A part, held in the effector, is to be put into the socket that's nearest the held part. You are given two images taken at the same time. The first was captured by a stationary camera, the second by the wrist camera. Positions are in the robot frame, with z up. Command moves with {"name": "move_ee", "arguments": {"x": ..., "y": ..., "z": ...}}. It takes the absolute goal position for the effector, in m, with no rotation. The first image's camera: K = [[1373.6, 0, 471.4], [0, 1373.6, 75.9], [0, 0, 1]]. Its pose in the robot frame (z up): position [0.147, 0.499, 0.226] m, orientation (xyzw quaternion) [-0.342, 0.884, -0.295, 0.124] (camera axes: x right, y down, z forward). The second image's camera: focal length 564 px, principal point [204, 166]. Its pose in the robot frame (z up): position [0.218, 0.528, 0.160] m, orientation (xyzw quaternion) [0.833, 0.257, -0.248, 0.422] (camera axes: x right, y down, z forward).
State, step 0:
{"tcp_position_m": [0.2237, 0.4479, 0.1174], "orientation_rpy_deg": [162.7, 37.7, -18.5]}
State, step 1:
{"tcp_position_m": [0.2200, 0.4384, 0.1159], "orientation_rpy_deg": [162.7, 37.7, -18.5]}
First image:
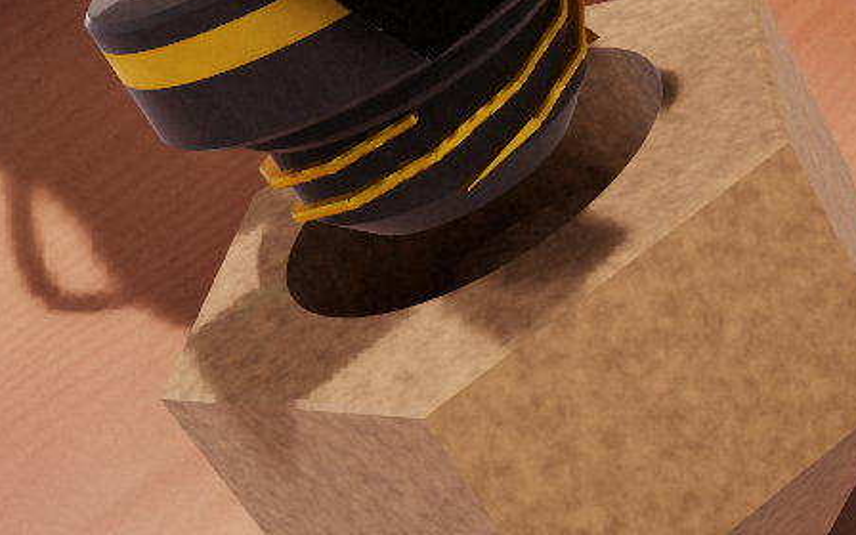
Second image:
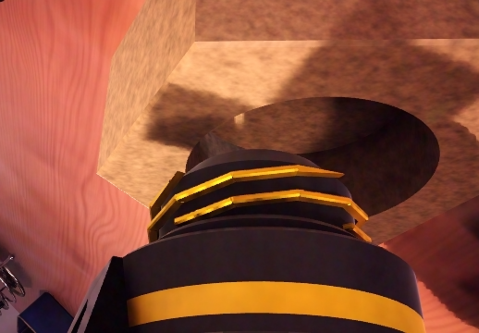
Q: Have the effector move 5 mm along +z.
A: {"name": "move_ee", "arguments": {"x": 0.2200, "y": 0.4384, "z": 0.1209}}
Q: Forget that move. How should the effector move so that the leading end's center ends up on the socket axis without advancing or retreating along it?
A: {"name": "move_ee", "arguments": {"x": 0.2310, "y": 0.4319, "z": 0.1068}}
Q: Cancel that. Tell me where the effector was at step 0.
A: [0.2237, 0.4479, 0.1174]
